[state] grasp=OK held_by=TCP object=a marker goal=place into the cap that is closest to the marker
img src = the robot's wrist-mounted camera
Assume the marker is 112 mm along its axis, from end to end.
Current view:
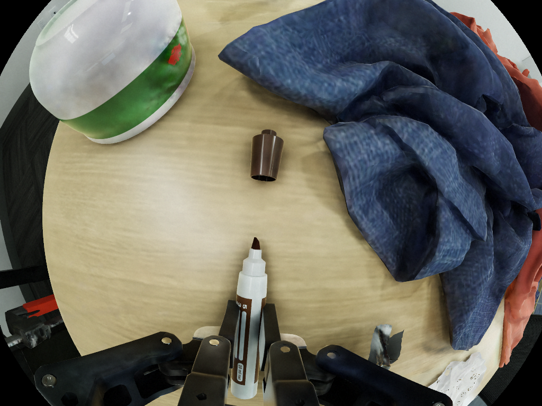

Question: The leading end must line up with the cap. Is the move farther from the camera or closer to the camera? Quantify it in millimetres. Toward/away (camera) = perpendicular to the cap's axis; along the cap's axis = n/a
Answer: Hard to tell from this view: somewhere between 4 mm closer and 7 mm farther. A closer look or another angle would help.
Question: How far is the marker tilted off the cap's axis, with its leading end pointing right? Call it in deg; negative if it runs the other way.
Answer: 0
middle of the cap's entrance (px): x=263, y=178
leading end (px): x=256, y=237
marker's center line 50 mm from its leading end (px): x=248, y=319
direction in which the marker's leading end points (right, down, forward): [0.10, -0.99, 0.12]
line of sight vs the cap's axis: 77 deg
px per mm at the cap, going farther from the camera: 0.4
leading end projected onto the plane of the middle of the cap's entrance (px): x=263, y=179
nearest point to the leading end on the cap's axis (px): x=256, y=237
